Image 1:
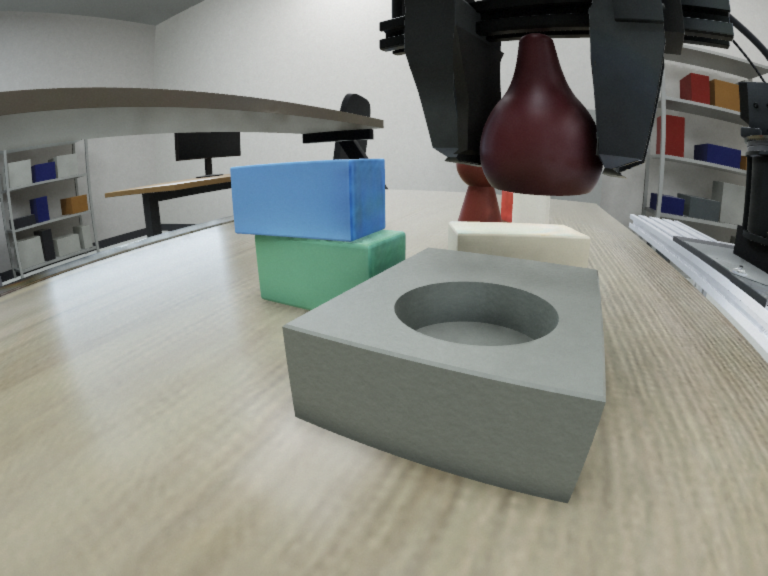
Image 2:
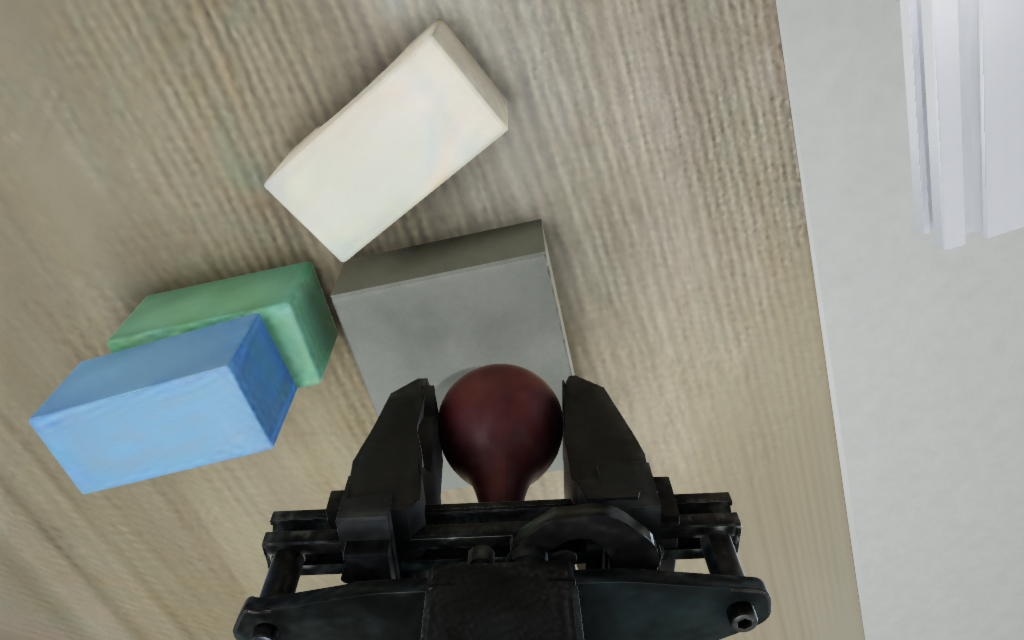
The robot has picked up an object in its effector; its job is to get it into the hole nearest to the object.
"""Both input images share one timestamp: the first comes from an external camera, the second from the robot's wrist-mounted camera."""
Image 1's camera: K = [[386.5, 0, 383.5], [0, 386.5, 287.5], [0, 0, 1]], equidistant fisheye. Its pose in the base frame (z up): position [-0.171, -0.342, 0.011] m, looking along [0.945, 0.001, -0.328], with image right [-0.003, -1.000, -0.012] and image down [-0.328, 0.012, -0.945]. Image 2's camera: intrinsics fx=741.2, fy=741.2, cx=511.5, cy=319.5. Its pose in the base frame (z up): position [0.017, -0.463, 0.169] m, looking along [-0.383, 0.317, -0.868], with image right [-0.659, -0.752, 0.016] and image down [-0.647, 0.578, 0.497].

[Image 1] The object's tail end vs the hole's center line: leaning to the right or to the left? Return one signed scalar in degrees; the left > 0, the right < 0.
2
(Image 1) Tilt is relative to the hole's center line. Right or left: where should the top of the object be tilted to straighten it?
right
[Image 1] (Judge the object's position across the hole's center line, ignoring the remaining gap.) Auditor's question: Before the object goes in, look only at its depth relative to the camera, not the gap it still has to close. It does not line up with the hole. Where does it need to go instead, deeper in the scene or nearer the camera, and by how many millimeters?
Nearer the camera, 22.0 mm
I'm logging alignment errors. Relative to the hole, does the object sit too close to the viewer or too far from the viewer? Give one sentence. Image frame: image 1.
It sits too far from the viewer.
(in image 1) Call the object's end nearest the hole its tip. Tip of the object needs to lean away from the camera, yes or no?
No
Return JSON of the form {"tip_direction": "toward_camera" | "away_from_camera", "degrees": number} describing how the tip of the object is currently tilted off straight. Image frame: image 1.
{"tip_direction": "away_from_camera", "degrees": 6}
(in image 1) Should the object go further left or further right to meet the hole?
left
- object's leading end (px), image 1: x=541, y=185
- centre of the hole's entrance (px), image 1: x=477, y=307
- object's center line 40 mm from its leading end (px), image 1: x=535, y=36
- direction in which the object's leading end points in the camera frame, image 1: [0.09, 0.91, 0.41]
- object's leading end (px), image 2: x=500, y=402
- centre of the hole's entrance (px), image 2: x=485, y=416
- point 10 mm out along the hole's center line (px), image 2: x=485, y=436
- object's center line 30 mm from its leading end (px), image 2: x=501, y=487
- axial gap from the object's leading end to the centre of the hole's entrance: 27.6 mm
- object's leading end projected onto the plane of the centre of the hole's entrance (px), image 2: x=500, y=348
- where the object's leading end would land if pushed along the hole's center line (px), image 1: x=533, y=284
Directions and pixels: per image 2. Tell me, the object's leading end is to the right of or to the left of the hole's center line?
right
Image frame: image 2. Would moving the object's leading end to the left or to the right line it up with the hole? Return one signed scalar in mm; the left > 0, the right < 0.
4.2
